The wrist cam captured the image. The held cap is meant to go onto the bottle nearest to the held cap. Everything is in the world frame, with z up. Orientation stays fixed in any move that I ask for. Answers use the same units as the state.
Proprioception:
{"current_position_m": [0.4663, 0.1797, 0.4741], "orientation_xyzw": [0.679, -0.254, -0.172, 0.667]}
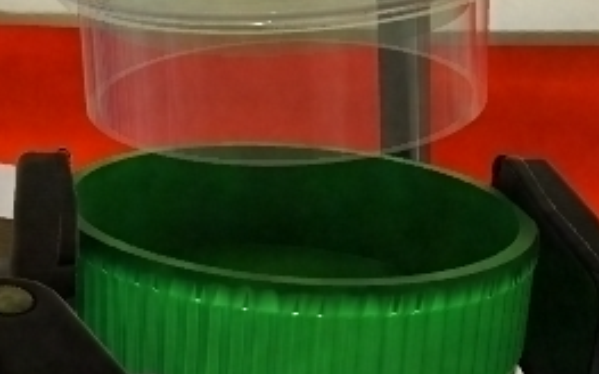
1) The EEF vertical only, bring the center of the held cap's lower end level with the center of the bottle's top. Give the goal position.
[0.4663, 0.1797, 0.4622]

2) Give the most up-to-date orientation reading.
[0.679, -0.254, -0.172, 0.667]

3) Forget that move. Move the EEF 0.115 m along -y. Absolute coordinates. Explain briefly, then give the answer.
Now at [0.4663, 0.1797, 0.4741]
Move by [0.0000, -0.1150, 0.0000]
x: 0.4663 + 0.0000 = 0.4663
y: 0.1797 - 0.1150 = 0.0647
z: 0.4741 + 0.0000 = 0.4741
=> [0.4663, 0.0647, 0.4741]
